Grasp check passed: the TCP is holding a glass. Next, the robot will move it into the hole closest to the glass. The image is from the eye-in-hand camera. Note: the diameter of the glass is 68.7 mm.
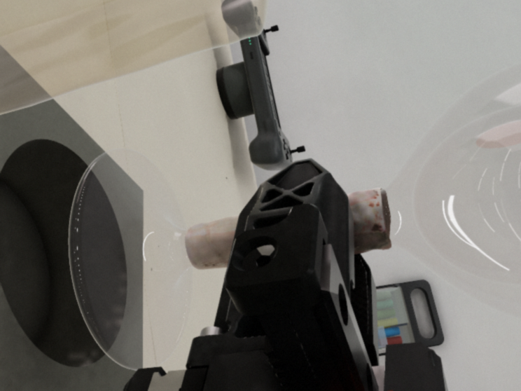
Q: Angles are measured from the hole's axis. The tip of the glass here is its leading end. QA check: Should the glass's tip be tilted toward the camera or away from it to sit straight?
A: The tip should be tilted 6° toward the camera.
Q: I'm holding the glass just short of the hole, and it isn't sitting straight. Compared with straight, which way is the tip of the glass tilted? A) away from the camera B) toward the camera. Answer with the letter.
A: A
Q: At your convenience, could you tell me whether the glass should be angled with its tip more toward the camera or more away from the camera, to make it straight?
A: Toward
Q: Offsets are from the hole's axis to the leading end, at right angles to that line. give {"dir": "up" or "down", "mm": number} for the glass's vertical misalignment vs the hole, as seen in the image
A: {"dir": "down", "mm": 7.0}
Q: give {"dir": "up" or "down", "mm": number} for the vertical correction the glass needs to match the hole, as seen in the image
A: {"dir": "up", "mm": 7.0}
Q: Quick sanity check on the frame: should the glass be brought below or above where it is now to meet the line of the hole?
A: Above
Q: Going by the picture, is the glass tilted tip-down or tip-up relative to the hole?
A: tip-up
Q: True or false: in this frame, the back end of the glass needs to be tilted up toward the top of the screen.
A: True
